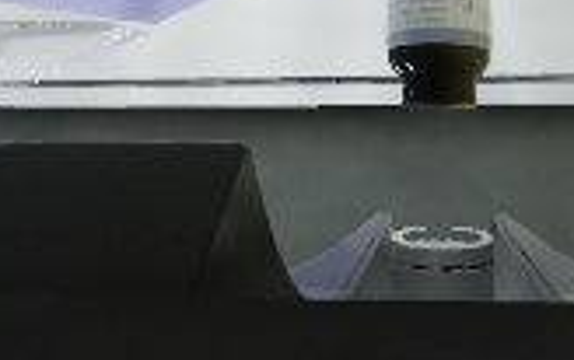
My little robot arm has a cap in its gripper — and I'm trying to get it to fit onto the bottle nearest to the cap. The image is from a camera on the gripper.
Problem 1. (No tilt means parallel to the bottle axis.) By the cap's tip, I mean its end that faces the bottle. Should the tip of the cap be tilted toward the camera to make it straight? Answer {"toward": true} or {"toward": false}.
{"toward": false}
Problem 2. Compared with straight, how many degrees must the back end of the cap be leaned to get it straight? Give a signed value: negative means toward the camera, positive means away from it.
-9°
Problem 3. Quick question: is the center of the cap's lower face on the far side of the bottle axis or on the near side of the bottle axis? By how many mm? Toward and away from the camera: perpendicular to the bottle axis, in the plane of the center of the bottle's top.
Can't tell exactly from this view: somewhere between 9.0 mm to the near side and 16.0 mm to the far side. A closer look or another angle would help.
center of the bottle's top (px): (439, 104)
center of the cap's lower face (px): (441, 236)
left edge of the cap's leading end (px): (389, 235)
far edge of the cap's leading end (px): (441, 225)
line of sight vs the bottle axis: 84 degrees
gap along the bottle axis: 24.4 mm
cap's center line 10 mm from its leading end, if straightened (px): (442, 296)
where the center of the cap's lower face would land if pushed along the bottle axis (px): (441, 106)
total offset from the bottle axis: 2.6 mm
